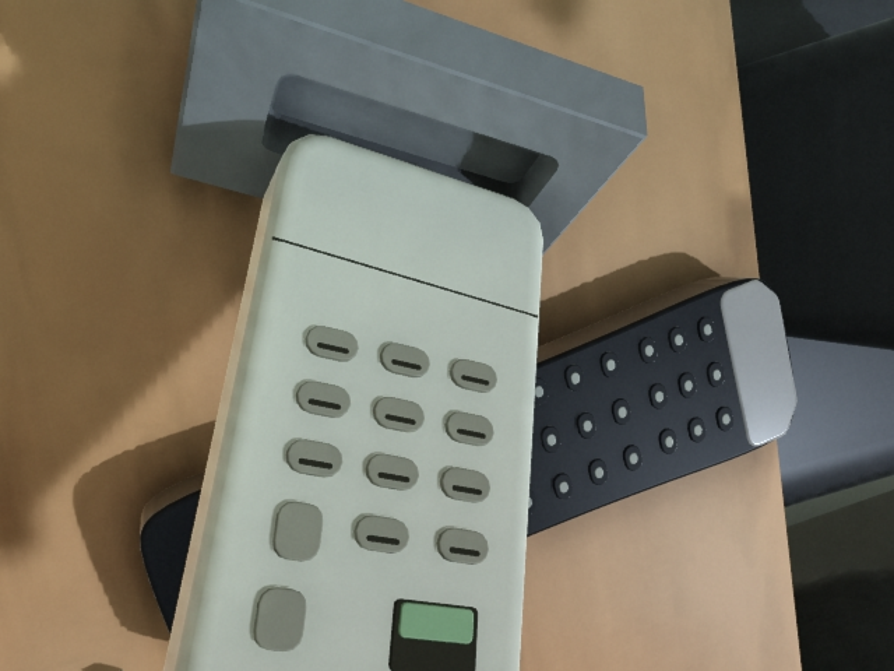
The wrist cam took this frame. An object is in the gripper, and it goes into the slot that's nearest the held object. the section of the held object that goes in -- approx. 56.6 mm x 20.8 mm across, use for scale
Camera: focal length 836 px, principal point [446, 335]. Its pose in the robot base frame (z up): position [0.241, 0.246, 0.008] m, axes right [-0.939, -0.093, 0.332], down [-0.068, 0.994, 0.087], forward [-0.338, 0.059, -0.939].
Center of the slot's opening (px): [410, 154]
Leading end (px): [408, 187]
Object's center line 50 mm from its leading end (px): [380, 410]
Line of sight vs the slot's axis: 48°
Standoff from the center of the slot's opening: 2 mm
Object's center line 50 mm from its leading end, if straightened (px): [387, 401]
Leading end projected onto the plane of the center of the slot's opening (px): [409, 181]
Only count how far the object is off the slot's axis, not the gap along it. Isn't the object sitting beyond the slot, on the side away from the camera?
Yes
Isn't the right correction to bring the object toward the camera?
Yes
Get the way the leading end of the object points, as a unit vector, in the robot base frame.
[-0.16, -0.89, -0.43]
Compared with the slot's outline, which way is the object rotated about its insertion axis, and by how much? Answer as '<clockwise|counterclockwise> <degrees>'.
clockwise 3
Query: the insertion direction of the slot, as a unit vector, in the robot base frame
[-0.16, -0.84, -0.52]
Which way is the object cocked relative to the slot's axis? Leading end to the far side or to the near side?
Near side
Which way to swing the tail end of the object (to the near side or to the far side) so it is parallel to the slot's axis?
Near side
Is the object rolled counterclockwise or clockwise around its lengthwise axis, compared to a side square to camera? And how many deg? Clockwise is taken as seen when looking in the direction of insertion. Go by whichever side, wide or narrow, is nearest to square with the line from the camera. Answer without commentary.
Clockwise, 17°
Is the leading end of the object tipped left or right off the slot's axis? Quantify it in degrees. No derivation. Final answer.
Right, 1°
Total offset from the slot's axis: 9 mm
